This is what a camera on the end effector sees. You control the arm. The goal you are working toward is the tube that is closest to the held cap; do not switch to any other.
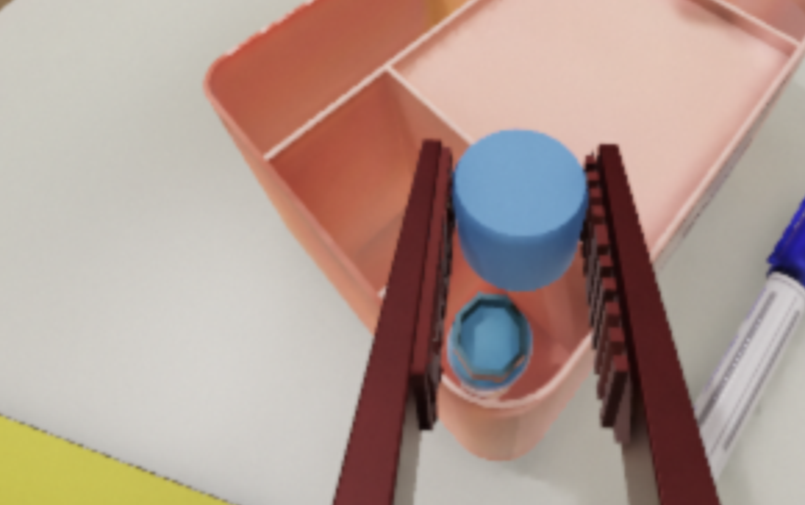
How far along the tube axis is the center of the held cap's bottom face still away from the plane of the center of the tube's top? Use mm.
Can't tell exactly when looking along the axis: probably 35 to 54 mm. A look from the side would settle it.

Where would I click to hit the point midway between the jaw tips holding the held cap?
(518,180)

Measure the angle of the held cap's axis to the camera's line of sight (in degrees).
32.8

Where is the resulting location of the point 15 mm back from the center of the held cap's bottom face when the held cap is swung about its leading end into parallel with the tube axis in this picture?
(520,210)

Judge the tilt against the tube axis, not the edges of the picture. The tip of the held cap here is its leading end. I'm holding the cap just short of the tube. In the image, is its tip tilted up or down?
Down

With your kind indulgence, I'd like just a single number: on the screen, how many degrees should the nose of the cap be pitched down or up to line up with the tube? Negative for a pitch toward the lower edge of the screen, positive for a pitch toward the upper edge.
+12.3°

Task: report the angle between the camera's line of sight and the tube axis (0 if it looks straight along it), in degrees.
12.8

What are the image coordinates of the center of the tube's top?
(490,332)

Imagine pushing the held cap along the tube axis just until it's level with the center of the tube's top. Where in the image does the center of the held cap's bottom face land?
(510,299)

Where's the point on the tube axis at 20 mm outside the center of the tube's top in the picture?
(491,311)

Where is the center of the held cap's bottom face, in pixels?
(517,238)

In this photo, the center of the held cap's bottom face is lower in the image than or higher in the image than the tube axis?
higher

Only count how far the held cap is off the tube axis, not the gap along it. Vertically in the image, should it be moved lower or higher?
Lower

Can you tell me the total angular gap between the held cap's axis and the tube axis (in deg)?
12.3
